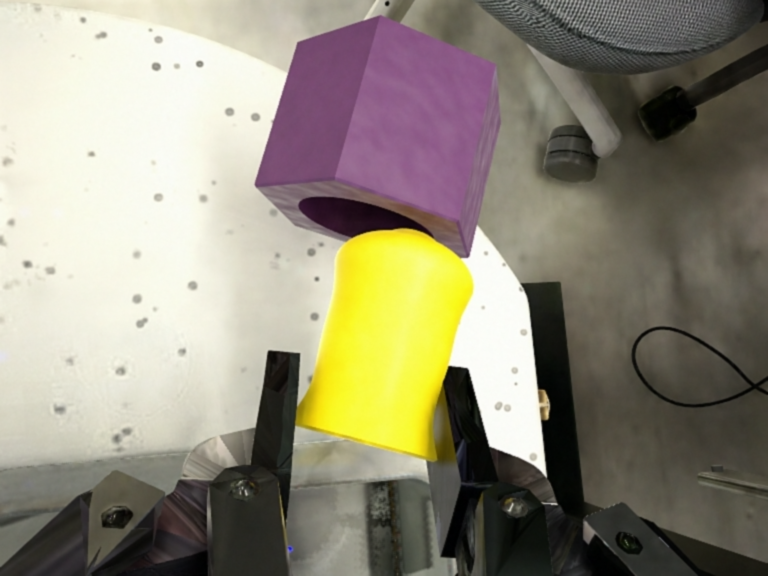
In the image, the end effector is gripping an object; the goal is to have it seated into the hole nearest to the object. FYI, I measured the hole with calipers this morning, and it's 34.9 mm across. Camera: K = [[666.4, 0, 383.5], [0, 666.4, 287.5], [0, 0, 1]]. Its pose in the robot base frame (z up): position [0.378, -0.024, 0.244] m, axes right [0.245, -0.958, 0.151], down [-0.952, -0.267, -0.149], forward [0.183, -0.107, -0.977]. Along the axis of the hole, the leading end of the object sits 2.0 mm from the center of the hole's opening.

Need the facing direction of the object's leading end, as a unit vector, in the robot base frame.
[1.00, -0.01, -0.05]
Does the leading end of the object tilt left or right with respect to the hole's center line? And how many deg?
right, 0.3 degrees
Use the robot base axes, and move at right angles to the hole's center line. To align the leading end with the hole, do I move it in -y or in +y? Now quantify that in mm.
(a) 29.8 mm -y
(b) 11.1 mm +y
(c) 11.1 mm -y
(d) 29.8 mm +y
b
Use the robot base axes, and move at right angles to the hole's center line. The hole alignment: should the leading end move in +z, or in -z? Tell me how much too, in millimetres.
-z, 10.5 mm
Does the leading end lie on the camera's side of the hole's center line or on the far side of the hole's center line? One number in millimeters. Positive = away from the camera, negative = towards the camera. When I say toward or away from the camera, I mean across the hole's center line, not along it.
-9.4
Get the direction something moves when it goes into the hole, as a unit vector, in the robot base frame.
[1.00, 0.00, 0.00]
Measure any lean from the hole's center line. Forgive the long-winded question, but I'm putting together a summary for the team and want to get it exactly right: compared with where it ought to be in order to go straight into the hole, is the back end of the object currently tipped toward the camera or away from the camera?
Toward
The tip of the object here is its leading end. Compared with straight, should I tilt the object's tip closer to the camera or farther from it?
Closer to the camera.
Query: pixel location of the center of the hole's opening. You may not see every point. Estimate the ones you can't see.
(366, 224)
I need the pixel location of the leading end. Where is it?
(414, 234)
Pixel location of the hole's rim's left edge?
(298, 206)
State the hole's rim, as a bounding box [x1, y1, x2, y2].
[298, 196, 433, 248]
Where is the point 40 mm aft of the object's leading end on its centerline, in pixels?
(371, 400)
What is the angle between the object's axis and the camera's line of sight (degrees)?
71.4 degrees
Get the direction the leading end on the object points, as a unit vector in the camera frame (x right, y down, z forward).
[0.25, -0.94, 0.23]
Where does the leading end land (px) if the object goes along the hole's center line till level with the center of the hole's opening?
(416, 226)
